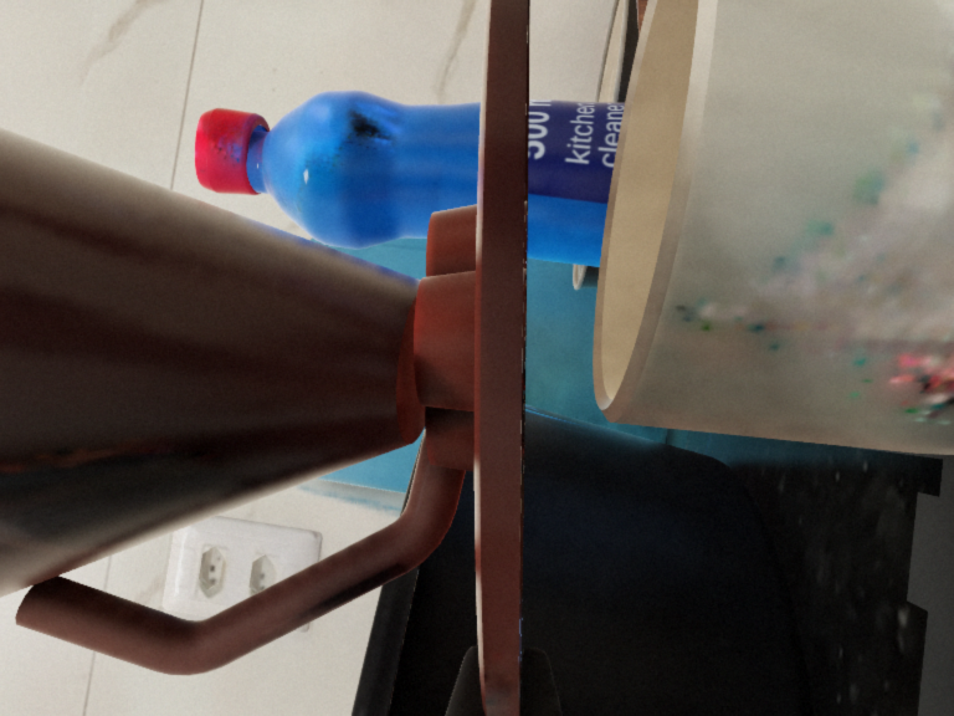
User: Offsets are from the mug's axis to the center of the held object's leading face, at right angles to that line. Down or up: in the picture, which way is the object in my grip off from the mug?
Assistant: down
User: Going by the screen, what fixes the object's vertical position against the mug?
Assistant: Bring it higher
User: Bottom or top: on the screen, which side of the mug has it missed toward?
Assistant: bottom
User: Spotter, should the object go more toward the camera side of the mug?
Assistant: Yes
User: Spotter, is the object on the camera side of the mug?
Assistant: No
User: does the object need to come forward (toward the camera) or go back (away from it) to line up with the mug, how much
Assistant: forward, 5.3 mm
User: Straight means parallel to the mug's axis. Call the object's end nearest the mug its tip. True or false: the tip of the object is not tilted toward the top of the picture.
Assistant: False
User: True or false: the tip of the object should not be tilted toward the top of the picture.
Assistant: True
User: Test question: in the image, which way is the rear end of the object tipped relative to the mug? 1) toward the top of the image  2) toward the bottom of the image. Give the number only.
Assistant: 2
